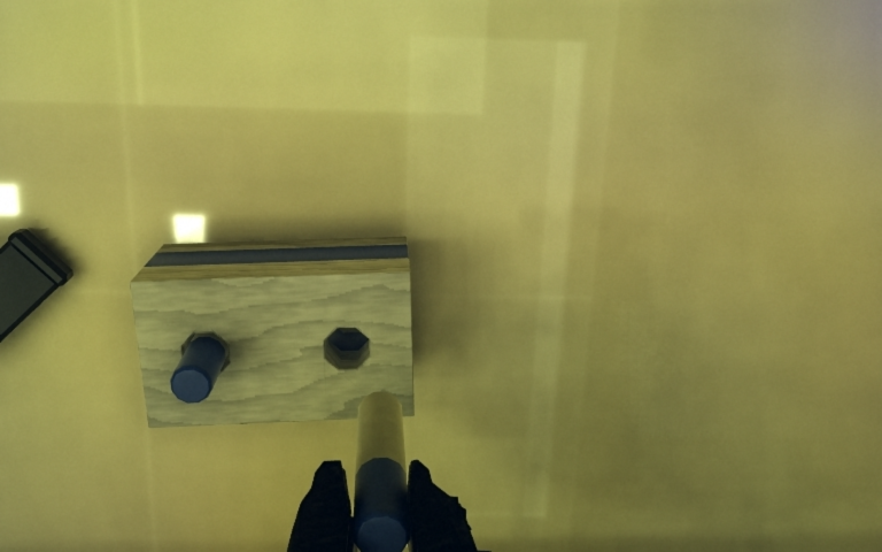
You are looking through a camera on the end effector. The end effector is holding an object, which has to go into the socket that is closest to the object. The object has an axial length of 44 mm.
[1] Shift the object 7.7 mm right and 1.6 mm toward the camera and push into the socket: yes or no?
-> No. That move goes the wrong way. Shift the object 7.7 mm left and 1.6 mm toward the camera. Then slide it straight in.
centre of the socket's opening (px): (347, 348)
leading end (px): (380, 411)
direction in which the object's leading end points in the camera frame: [-0.07, -0.29, 0.95]
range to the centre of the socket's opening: 20.0 cm
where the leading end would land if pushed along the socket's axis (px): (380, 356)
